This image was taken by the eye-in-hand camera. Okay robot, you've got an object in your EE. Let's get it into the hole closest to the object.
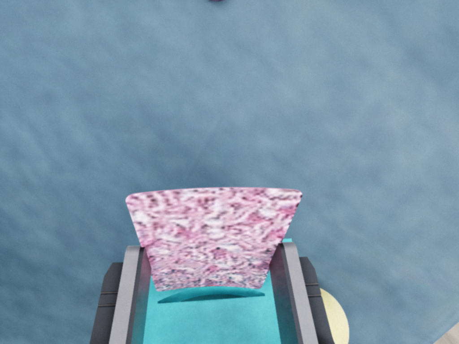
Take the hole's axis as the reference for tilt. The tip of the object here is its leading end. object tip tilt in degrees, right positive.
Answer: -6.5
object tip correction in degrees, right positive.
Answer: 6.5
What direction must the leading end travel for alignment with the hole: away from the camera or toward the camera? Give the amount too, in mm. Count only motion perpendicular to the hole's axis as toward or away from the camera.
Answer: 0.4 mm away
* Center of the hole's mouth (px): (211, 293)
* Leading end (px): (209, 288)
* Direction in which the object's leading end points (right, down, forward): [-0.08, 0.67, 0.74]
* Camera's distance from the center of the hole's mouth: 16.8 cm
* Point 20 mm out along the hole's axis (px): (207, 279)
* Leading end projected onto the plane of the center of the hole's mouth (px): (211, 293)
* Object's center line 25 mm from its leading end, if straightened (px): (205, 269)
